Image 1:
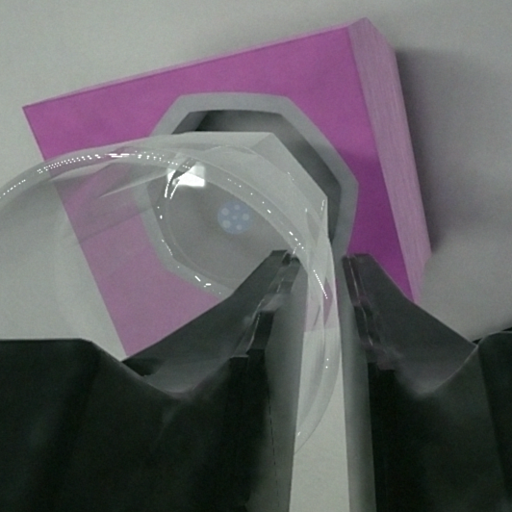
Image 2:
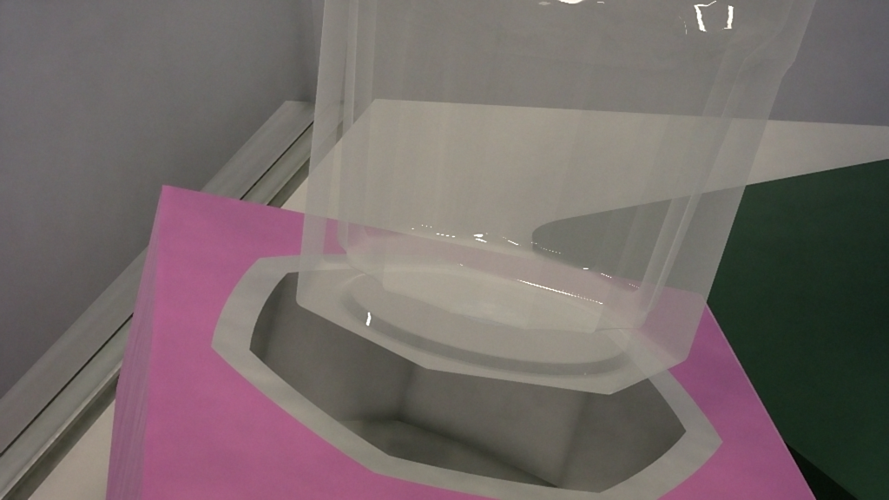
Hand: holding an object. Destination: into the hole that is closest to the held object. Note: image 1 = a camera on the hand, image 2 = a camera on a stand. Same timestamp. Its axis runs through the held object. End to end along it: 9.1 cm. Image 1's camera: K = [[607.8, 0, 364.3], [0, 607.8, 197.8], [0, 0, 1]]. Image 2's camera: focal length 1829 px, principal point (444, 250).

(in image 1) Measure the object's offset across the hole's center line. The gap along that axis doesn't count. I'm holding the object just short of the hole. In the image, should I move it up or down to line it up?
up
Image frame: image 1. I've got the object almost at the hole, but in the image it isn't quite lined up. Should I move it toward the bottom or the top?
top
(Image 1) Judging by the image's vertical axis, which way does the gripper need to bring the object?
Up
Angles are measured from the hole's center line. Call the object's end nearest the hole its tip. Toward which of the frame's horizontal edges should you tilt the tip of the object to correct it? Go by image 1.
Toward the top edge
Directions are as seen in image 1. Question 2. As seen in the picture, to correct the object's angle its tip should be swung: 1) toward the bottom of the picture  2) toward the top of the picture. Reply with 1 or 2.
2
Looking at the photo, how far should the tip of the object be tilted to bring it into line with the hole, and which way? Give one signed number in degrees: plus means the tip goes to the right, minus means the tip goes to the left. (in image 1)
7°
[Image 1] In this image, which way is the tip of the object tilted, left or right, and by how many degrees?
Left, 7 degrees
